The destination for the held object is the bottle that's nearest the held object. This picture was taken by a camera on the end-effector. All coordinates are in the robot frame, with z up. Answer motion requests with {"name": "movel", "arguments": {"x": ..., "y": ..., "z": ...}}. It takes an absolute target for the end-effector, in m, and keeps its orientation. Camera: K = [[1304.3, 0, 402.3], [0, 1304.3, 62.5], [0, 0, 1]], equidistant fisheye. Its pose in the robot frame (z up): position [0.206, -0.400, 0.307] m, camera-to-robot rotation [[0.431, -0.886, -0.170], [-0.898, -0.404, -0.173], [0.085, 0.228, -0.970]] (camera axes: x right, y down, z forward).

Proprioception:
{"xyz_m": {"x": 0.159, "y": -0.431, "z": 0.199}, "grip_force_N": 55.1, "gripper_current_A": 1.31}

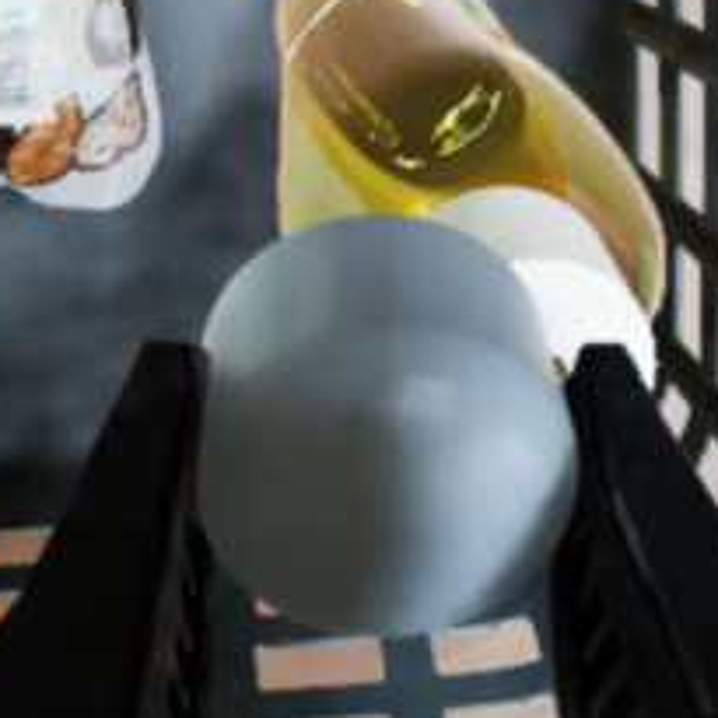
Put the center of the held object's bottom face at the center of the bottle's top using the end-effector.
{"name": "movel", "arguments": {"x": 0.161, "y": -0.449, "z": 0.192}}
